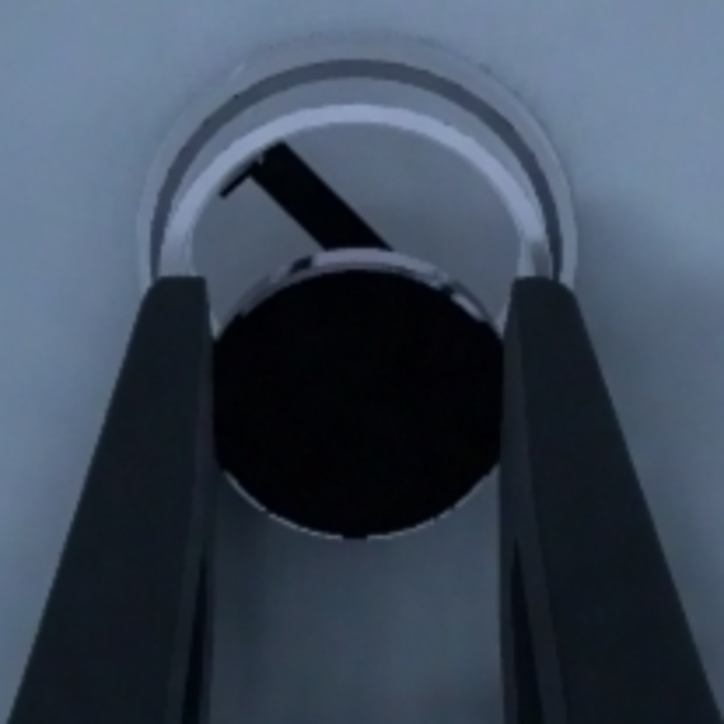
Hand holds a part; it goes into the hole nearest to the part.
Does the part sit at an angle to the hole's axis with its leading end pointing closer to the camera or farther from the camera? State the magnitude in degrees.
0°

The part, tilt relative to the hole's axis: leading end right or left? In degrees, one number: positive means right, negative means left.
-1

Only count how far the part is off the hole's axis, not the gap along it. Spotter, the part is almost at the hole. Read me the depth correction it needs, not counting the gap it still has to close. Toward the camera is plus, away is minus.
+5.8 mm

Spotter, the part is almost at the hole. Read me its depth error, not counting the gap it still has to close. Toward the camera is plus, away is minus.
-5.8 mm
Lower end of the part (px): (357, 384)
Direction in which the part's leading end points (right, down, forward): [0.00, -0.42, 0.91]
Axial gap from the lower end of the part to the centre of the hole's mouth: 2.0 mm
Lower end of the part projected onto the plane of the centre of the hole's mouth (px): (357, 370)
